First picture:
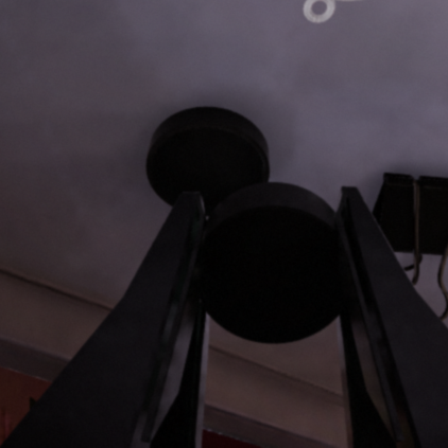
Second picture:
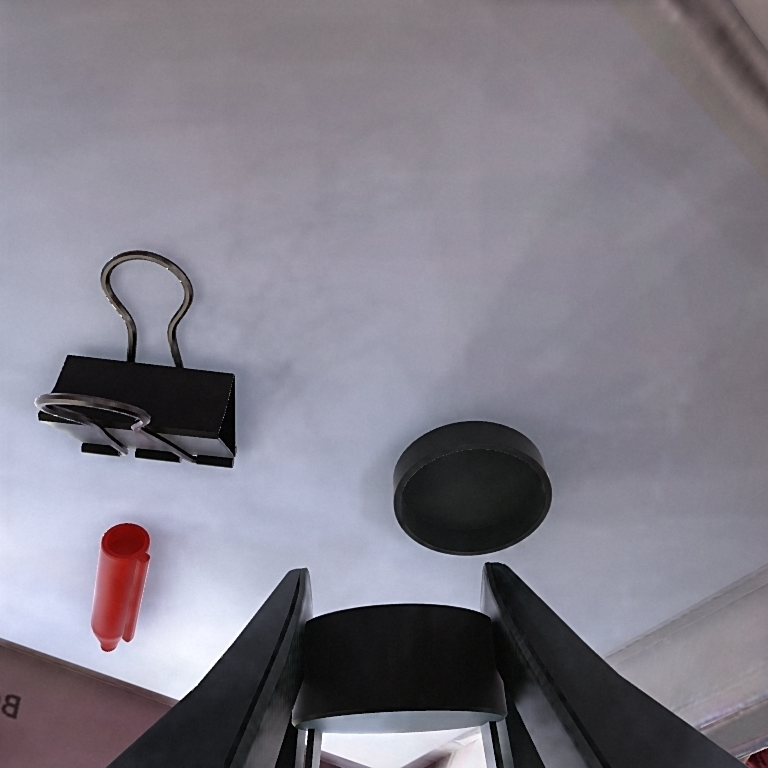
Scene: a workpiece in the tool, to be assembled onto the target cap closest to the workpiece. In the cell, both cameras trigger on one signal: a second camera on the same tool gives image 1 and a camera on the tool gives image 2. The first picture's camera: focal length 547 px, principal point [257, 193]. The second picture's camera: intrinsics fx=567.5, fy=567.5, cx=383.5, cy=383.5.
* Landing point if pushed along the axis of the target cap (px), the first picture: [269, 170]
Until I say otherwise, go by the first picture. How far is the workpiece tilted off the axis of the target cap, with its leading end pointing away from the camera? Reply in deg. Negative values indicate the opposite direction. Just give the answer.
19.8
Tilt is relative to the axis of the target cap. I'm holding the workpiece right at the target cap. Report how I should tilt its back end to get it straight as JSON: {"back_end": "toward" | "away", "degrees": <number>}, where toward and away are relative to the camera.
{"back_end": "away", "degrees": 19.8}
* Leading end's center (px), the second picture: [395, 629]
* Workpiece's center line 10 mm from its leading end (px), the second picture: [398, 700]
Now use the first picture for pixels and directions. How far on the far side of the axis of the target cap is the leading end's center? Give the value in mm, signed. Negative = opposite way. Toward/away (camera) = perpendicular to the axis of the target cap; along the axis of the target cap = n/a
-1
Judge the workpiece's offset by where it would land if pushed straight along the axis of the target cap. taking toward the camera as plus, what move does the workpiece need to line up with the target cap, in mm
-1 mm
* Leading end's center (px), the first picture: [273, 248]
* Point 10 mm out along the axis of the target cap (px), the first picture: [205, 200]
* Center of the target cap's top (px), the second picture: [472, 505]
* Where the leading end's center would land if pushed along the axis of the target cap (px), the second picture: [393, 507]
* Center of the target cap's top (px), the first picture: [208, 173]
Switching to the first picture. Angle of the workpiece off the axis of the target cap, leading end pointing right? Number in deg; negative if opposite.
3.0
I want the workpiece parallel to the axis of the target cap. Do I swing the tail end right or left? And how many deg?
3.0° right
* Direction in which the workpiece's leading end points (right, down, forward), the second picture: [-0.03, -0.81, 0.59]
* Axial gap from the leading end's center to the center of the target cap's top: 26 mm
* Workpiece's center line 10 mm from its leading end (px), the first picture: [273, 272]
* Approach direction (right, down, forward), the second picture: [0.00, -0.56, 0.83]
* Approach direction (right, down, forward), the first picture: [-0.02, -0.68, 0.74]
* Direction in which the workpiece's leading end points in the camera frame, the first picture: [0.02, -0.38, 0.92]
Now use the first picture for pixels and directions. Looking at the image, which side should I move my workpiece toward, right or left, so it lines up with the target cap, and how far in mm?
Left, 15 mm
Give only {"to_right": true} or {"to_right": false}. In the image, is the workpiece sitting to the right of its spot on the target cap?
{"to_right": true}
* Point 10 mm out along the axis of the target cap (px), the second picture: [479, 545]
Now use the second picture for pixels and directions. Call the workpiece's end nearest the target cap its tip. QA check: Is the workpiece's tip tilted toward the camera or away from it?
The tip is tilted 20.0° toward the camera.
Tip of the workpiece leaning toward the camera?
Yes
